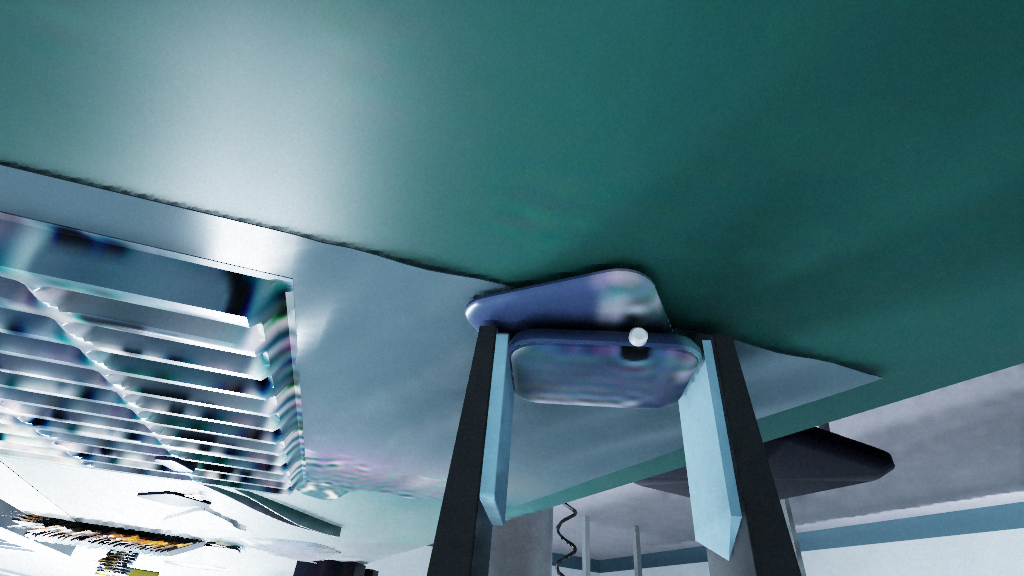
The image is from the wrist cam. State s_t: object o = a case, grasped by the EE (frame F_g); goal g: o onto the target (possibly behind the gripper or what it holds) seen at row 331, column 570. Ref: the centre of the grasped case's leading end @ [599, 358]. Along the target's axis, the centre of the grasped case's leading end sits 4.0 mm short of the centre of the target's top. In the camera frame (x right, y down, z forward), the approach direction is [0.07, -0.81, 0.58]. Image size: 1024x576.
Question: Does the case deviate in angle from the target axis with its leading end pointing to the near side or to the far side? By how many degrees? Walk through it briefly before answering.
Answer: If it were straight, the case would be seen about 62° from end-on
It's seen about 63° from end-on
Its tail end leans 63 - 62 = 1° to the far side, so its leading end points to the near side
=> near side, 1°

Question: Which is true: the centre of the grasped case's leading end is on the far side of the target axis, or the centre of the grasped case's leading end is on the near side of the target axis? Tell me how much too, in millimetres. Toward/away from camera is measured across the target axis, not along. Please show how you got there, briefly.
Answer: Leading end at [599, 358], target at [570, 331]
Gap along the axis ≈ 4.0 mm
Pushed straight on, it lands at [598, 344]
Its miss has a component of 13.0 px to the far side
Scale that way ≈ 1.98 px/mm
Offset = 13.0 / 1.98 = 6.6 mm
=> far side, 6.6 mm

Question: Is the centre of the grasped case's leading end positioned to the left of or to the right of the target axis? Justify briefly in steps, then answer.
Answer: Leading end at [599, 358], target at [570, 331]
Gap along the axis ≈ 4.0 mm
Pushed straight on, it lands at [598, 344]
Its miss has a component of 28.4 px right
Scale that way ≈ 3.97 px/mm
Offset = 28.4 / 3.97 = 7.2 mm
=> right
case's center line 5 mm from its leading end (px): [599, 376]
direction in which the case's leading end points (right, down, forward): [0.08, -0.82, 0.57]
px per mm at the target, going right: 4.0
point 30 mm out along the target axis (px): [569, 451]
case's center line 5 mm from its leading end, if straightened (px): [599, 376]
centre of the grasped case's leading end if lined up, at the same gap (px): [569, 345]
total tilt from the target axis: 1°
